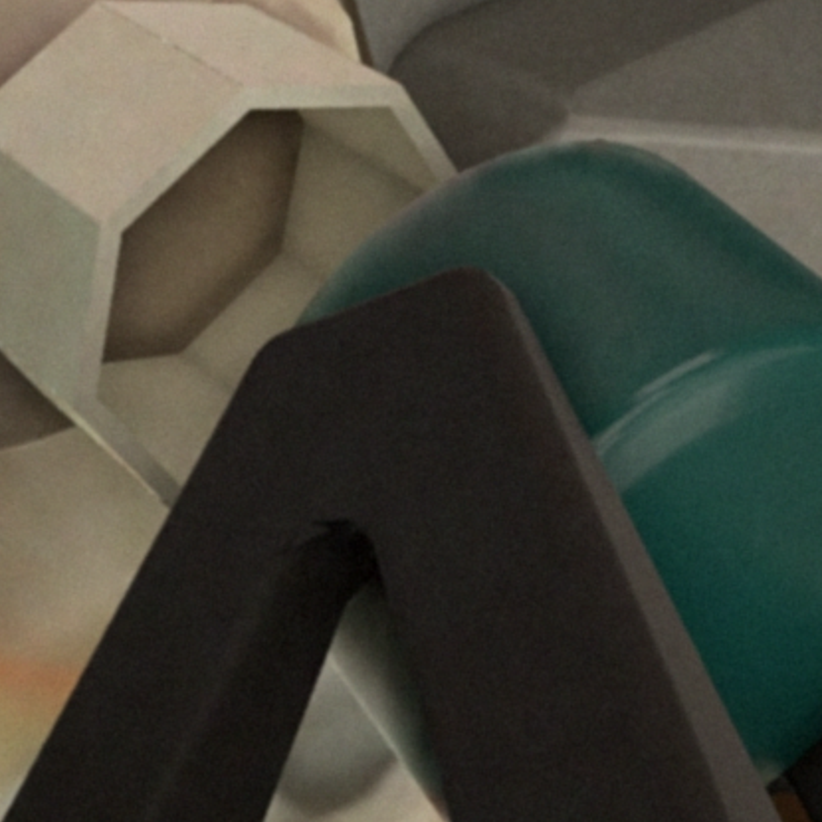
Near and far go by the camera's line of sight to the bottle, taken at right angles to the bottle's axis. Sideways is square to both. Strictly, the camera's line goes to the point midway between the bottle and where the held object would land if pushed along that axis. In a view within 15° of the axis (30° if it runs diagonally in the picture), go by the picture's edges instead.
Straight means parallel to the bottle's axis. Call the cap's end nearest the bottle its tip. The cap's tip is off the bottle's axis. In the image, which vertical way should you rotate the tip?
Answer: Down
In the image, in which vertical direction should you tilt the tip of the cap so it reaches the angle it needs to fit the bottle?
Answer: Down
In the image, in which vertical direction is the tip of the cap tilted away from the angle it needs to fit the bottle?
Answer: Up
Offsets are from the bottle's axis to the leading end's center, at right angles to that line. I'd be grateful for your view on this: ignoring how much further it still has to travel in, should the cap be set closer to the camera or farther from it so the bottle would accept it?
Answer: closer
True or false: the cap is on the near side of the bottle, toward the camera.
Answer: False
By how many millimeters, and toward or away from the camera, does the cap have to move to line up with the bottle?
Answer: 8.9 mm toward the camera.
